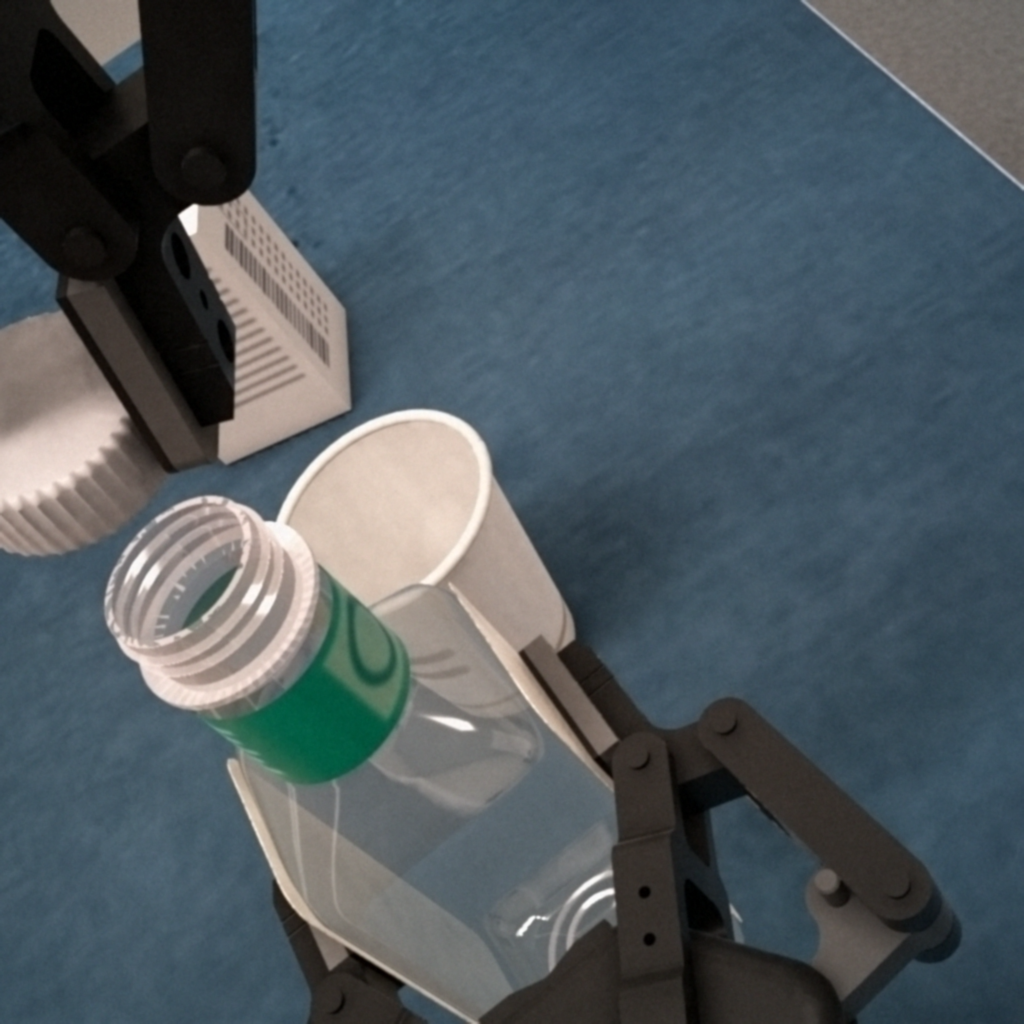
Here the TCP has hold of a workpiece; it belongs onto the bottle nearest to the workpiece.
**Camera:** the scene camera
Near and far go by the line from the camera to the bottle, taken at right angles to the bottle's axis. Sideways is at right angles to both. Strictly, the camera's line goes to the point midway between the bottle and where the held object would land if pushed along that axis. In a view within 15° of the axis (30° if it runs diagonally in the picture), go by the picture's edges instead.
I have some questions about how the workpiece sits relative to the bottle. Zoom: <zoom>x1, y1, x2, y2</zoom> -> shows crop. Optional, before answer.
<zoom>0, 300, 470, 770</zoom>
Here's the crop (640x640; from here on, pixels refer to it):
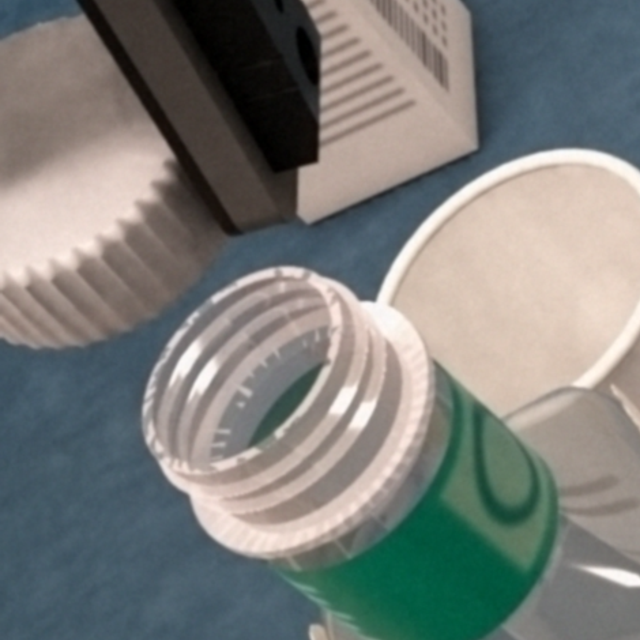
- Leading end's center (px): (99, 210)
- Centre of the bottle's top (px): (240, 367)
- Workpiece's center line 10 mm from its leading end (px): (55, 159)
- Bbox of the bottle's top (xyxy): [142, 266, 341, 473]
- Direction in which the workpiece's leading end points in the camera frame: [0.23, 0.52, 0.83]
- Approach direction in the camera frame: [0.44, 0.54, 0.72]
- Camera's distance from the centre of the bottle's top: 25.2 cm
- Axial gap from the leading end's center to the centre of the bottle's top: 31.6 mm
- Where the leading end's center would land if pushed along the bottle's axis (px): (266, 354)
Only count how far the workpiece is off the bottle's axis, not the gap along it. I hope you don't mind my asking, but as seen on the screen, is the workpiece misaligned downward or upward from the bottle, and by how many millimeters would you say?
Upward, 3.2 mm
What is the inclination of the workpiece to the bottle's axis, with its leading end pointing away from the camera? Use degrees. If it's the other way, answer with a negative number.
13
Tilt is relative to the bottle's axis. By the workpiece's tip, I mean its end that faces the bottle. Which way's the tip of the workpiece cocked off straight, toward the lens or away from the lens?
Away
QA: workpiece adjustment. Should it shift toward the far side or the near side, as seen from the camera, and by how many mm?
Far side, 2.3 mm
